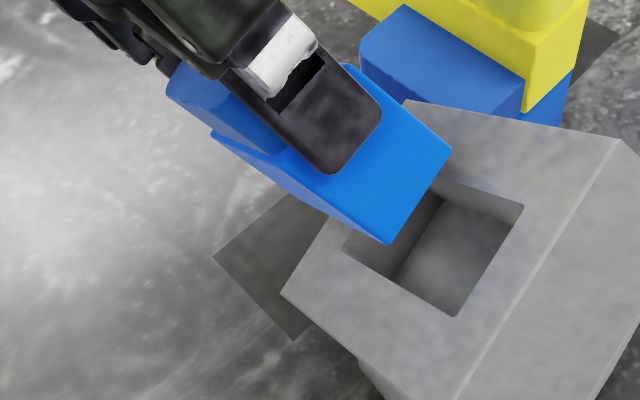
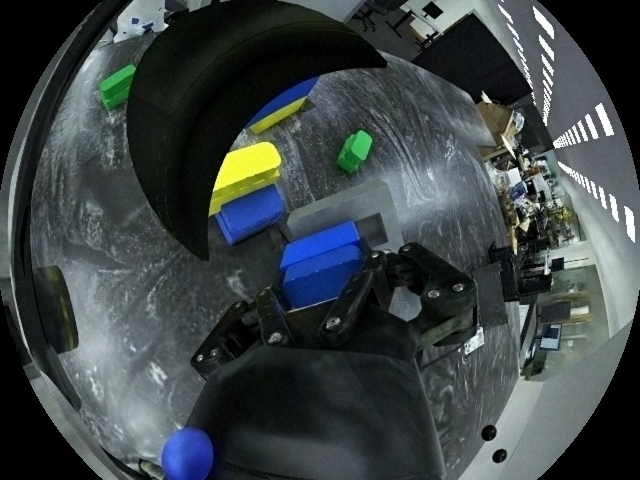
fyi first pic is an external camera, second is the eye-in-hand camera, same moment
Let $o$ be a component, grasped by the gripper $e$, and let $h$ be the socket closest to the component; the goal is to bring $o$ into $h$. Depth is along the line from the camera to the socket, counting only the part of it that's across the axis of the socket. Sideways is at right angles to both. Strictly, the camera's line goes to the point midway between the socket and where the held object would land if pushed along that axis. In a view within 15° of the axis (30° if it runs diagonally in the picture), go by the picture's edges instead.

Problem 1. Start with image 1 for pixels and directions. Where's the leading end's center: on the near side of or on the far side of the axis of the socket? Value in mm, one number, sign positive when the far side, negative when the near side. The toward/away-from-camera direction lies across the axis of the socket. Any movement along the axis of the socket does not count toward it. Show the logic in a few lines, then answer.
Image 1: leading end at (368, 176), socket at (421, 230)
Image 2: leading end at (324, 247), socket at (352, 239)
Let g be the gap along the axis, d the offset away from image 1's camera, and s the offset downward in image 1
s ≈ -3.3 mm
In image 1 it looks 22.1 mm out along the axis: 0.83 g + 0.55 d = 22.1
In image 2 it looks -26.3 mm across the axis (right is positive): -1.0 d - 0.1 s = -26.3
Solving: g = 9.0 mm, d = 26.6 mm
=> 26.6

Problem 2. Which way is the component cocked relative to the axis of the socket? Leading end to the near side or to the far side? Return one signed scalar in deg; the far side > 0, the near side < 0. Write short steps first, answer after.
If it were straight, the component would be seen about 61° from end-on
It's seen about 62° from end-on
Its tail end leans 62 - 61 = 1° to the far side, so its leading end points to the near side
=> -1

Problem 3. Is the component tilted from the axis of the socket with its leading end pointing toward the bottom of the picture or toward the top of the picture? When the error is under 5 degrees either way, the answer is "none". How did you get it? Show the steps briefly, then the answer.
Leading end at (368, 176)
10 mm back along its center line: (344, 158)
If it were straight, that would be at (344, 159)
The difference has a component of 0.4 px toward the top of the picture
At about 3.43 px/mm, that's 0.4 / 3.43 = 0.1 mm
Its tail end leans asin(0.1 / 10) = 1° that way, so its leading end points toward the bottom of the picture
=> none

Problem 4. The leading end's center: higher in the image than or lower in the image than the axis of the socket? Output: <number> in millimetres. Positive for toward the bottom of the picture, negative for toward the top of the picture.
-3.3
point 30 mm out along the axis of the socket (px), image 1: (342, 172)
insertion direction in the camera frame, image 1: [0.73, 0.51, 0.45]
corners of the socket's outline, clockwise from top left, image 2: (314, 236), (380, 212), (388, 241), (327, 264)
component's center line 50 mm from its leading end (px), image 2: (326, 279)
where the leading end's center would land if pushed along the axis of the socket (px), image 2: (324, 243)
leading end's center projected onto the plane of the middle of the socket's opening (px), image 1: (388, 191)

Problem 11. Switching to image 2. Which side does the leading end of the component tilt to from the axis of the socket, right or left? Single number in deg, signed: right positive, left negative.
1

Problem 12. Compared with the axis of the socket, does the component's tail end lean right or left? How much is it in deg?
left, 1 degree
